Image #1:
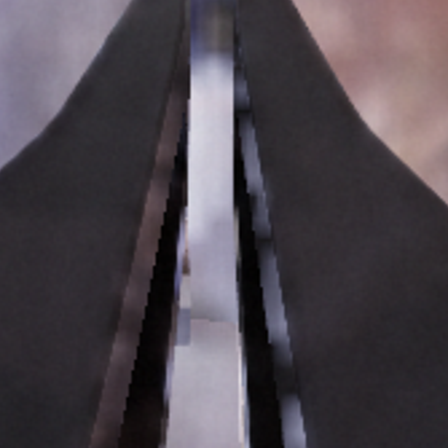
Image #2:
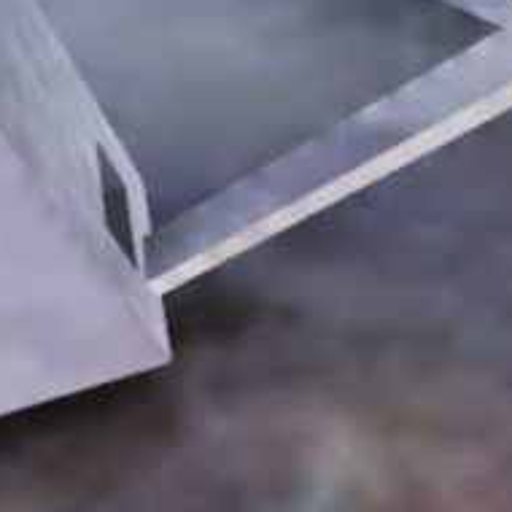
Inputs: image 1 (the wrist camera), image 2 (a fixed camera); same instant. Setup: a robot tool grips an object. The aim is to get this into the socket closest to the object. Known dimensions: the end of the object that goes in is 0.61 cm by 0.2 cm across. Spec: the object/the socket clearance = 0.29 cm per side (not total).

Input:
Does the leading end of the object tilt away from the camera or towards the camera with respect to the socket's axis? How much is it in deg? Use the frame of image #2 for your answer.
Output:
away, 10°

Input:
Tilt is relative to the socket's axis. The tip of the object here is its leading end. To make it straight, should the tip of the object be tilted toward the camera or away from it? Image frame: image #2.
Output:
The tip should be tilted 10° toward the camera.

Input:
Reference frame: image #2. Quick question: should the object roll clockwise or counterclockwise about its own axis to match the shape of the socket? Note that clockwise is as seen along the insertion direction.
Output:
counterclockwise

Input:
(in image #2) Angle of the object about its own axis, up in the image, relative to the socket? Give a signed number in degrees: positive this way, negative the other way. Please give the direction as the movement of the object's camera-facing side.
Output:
+8

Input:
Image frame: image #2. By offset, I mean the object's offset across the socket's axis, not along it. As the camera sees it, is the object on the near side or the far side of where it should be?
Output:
the near side

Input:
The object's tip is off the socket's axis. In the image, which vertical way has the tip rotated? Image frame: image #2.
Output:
Down
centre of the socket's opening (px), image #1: [144, 325]
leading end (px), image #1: [215, 315]
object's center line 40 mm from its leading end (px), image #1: [217, 111]
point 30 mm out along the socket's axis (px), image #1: [140, 146]
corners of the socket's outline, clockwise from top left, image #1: [101, 305], [190, 307], [189, 345], [96, 343]
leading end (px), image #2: [150, 265]
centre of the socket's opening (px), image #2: [116, 204]
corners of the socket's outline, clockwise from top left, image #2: [95, 136], [125, 185], [138, 273], [106, 227]
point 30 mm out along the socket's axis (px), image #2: [429, 87]
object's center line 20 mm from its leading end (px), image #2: [356, 154]
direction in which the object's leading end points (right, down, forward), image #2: [-0.80, 0.40, 0.45]
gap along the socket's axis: 3 mm
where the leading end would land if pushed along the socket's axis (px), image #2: [124, 275]
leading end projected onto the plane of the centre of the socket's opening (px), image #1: [215, 328]

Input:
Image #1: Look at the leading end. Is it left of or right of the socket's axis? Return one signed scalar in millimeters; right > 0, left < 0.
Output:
+9

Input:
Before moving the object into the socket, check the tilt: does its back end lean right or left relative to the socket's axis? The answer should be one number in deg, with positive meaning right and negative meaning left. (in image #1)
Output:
-1
